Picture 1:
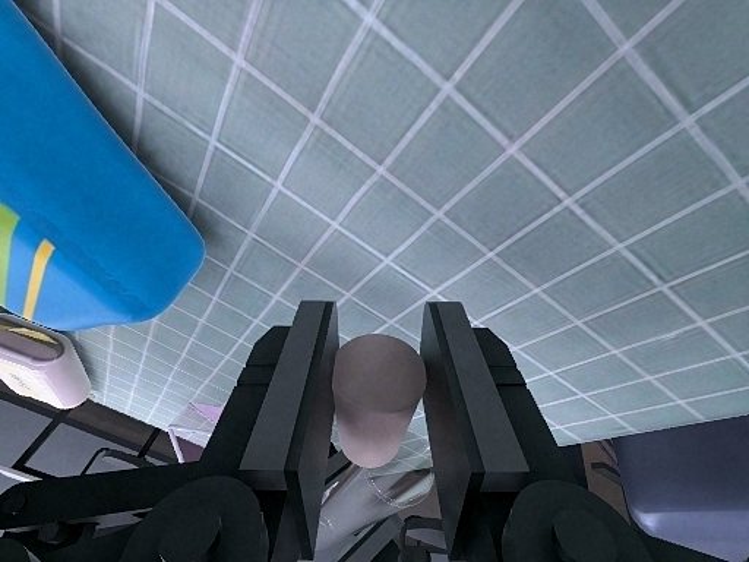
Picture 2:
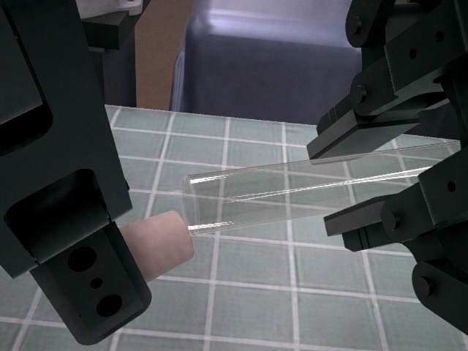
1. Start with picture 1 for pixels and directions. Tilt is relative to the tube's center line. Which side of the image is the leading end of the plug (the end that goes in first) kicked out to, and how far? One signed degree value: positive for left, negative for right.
-8°
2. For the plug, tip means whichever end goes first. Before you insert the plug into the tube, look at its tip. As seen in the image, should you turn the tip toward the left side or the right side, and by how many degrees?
The left side, 8 degrees
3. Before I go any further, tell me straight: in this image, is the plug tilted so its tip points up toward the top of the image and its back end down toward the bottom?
No
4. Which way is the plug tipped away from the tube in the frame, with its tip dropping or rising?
dropping
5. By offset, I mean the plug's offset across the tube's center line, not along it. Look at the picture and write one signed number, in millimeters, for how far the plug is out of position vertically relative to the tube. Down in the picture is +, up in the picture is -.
-4 mm
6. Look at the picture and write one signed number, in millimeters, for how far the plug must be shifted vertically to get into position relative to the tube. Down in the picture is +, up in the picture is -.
+4 mm
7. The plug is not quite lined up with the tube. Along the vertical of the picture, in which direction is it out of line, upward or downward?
Upward
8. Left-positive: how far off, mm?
9 mm
